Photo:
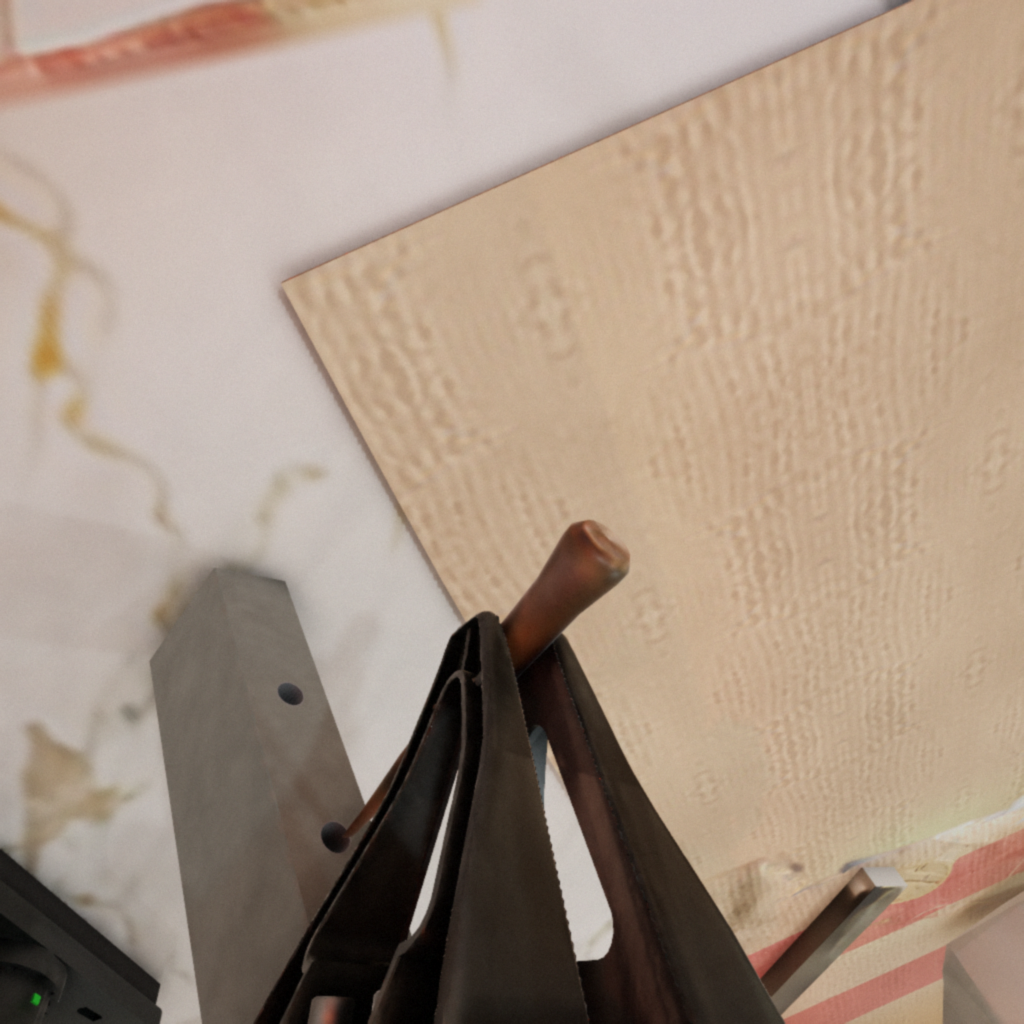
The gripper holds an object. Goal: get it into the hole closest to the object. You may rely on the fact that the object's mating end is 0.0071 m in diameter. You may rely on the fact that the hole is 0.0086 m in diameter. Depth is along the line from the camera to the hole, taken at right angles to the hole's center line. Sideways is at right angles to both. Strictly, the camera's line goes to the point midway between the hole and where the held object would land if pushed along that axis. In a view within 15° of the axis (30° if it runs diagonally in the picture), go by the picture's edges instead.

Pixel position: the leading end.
(347, 836)

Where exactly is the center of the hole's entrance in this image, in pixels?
(335, 837)

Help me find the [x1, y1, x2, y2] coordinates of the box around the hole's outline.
[321, 821, 349, 853]

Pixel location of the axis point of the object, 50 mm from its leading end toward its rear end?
(445, 726)

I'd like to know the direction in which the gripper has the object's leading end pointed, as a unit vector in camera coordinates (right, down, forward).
[-0.56, 0.72, 0.41]

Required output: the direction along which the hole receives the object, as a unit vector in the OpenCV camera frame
[-0.62, 0.74, 0.27]

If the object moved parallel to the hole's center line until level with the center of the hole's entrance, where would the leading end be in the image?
(340, 843)

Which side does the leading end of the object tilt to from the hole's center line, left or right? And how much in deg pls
right, 1.0 deg

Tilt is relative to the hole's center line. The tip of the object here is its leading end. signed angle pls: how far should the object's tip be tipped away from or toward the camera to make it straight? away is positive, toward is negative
-8.9°

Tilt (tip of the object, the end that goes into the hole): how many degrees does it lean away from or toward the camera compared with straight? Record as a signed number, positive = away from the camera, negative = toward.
8.9°

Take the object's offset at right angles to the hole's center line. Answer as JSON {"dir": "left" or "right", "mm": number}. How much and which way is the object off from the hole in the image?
{"dir": "right", "mm": 2.2}

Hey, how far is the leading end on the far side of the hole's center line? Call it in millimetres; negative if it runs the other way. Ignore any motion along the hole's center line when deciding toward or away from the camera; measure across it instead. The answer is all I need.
-0.2
